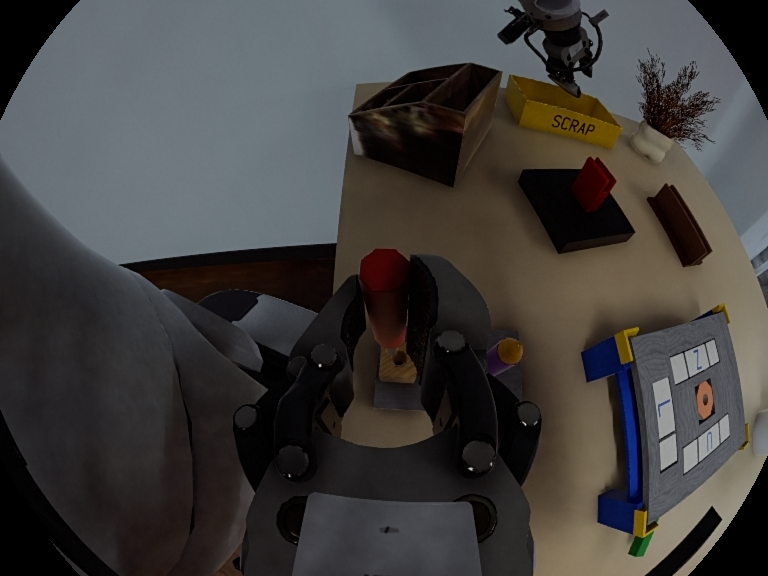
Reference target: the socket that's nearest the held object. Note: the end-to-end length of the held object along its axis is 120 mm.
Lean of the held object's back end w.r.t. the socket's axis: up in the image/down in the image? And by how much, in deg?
0°
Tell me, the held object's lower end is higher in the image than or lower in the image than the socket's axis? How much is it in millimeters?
Higher, 1.5 mm
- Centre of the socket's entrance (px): [398, 358]
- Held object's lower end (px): [391, 350]
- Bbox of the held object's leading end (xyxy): [386, 344, 397, 355]
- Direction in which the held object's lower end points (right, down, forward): [0.05, 0.44, 0.90]
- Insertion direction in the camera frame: [0.04, 0.44, 0.90]
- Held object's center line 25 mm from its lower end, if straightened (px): [391, 341]
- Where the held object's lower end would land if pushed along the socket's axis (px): [392, 357]
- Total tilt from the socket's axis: 0°
